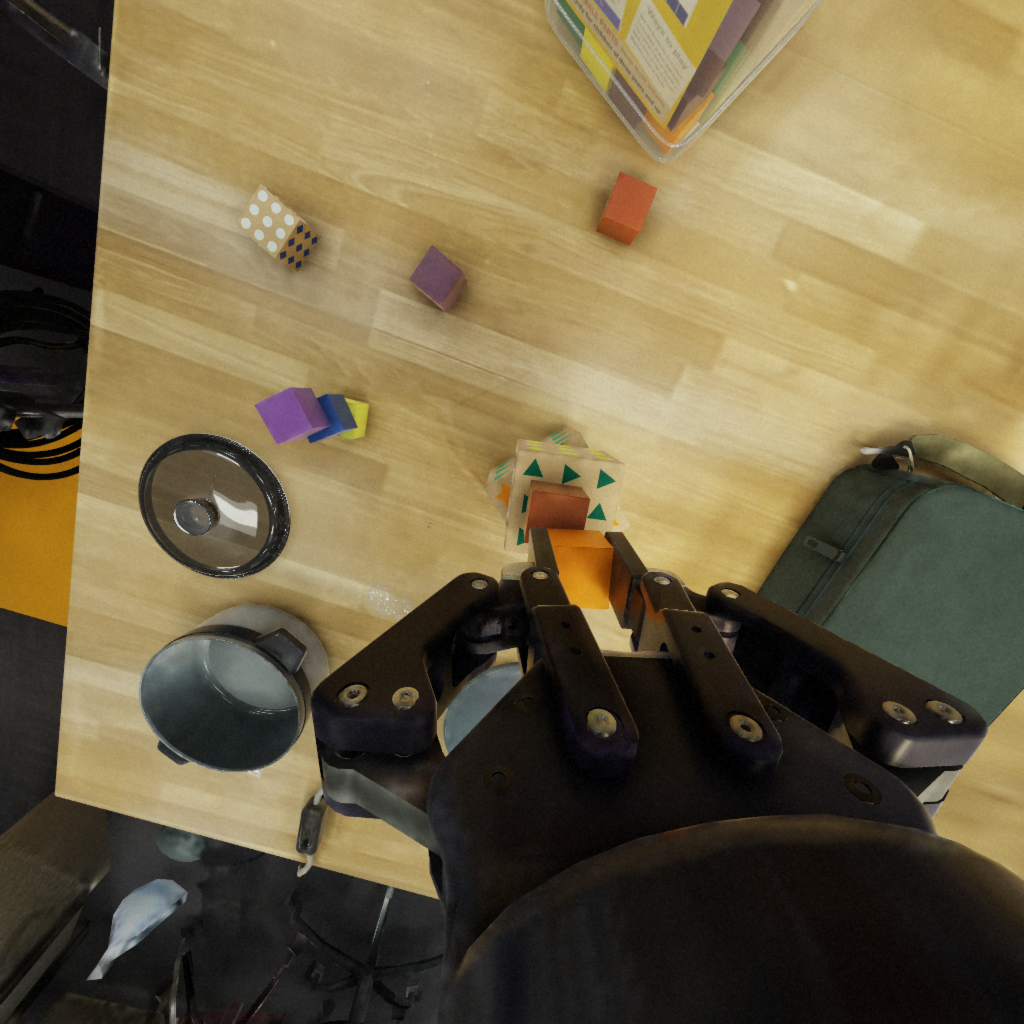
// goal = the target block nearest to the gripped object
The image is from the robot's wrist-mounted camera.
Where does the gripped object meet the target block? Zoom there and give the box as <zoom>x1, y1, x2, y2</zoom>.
<zoom>460, 450, 650, 640</zoom>
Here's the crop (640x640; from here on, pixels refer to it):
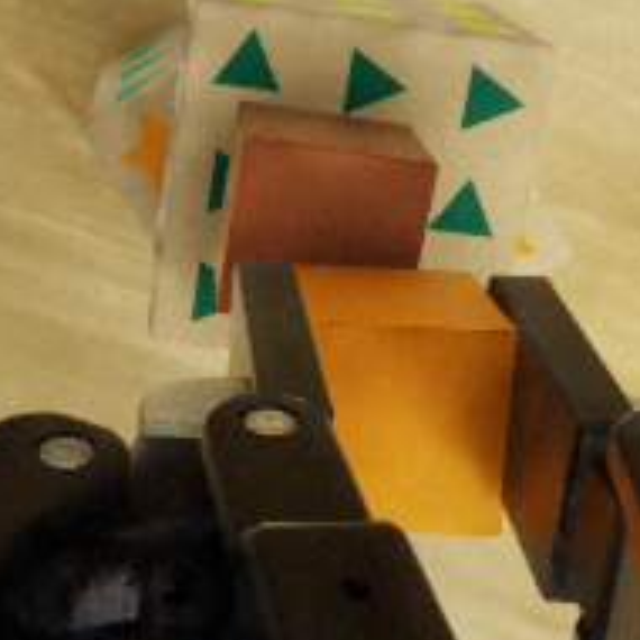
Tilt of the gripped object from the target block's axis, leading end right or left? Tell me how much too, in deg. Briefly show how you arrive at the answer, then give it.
Leading end at (368,359)
20 mm back along its center line: (395,415)
If it were straight, that would be at (388,421)
The difference has a component of 8.7 px right
At about 8.51 px/mm, that's 8.7 / 8.51 = 1.0 mm
Its rear end leans asin(1.0 / 20) = 3° that way, so its leading end points left
Answer: left, 3°
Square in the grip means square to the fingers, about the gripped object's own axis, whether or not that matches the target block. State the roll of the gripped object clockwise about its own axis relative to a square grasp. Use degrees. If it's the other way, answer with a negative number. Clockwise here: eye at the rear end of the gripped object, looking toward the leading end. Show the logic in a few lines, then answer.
Across its leading end, its midline runs from (272,355) to (463,362)
Square in the fingers, that would run from (272,355) to (463,363)
So it's rolled about 0°
Answer: 0
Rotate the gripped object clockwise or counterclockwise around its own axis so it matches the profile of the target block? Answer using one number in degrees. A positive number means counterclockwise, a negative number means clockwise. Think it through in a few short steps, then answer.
Across its leading end, its midline runs from (272,355) to (463,362)
Matched to the target block, that would run from (273,346) to (461,371)
So it's rolled about 6° counterclockwise
Answer: -6
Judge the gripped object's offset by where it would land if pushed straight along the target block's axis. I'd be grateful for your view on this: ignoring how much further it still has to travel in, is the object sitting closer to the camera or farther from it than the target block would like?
farther
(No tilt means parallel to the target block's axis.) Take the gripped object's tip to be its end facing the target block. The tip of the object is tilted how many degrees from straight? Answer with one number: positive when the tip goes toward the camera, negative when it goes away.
-2°
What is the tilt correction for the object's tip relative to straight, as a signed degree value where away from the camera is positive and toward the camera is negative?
-2°
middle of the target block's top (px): (326,240)
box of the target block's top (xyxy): [214, 134, 441, 342]
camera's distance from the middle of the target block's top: 18.4 cm
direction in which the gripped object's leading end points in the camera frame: [-0.02, -0.22, 0.97]
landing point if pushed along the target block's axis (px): (364,349)
